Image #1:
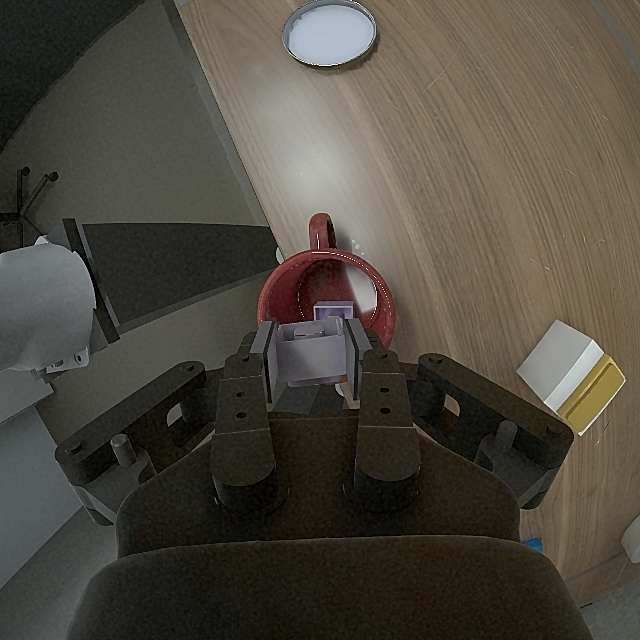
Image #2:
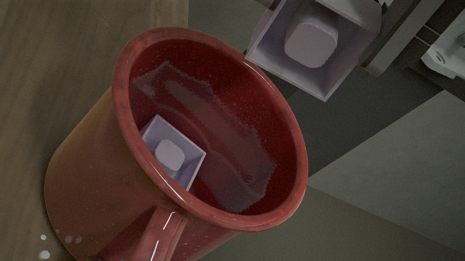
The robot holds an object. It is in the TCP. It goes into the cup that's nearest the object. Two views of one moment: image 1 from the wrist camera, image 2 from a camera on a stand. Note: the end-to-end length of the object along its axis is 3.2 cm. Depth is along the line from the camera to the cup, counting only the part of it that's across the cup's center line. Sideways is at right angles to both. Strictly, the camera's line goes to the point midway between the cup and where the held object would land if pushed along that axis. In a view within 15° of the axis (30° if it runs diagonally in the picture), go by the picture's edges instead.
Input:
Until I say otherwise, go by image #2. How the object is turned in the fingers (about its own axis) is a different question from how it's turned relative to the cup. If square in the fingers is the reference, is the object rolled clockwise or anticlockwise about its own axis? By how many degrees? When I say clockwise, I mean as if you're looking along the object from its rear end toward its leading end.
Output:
Anticlockwise, 6°
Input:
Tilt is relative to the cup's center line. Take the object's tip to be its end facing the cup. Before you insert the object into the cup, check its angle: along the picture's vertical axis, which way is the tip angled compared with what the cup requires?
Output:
Down
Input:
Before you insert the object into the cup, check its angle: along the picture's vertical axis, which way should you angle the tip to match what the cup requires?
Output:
Up
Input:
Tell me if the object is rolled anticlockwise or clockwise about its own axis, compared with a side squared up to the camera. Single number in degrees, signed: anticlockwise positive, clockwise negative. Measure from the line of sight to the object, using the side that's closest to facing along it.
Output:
13
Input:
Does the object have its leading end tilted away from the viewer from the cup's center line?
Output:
Yes
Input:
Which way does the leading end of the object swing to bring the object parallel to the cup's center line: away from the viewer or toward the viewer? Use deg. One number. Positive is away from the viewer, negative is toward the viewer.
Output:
-3
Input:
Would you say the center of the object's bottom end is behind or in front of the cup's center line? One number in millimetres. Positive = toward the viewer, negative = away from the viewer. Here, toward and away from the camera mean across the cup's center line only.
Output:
-0.6
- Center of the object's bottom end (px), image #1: (311, 338)
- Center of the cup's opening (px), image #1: (324, 320)
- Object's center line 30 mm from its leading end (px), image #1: (311, 358)
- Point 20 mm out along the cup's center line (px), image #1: (318, 328)
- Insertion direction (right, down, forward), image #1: [0.17, -0.25, 0.95]
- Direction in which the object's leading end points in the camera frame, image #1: [-0.04, -0.25, 0.97]
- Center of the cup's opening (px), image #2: (222, 119)
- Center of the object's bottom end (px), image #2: (288, 65)
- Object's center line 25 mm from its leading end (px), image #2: (327, 11)
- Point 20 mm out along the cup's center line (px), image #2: (254, 91)
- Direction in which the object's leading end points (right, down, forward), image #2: [-0.44, 0.62, 0.65]
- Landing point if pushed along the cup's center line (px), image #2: (224, 120)
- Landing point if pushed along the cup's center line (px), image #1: (322, 320)
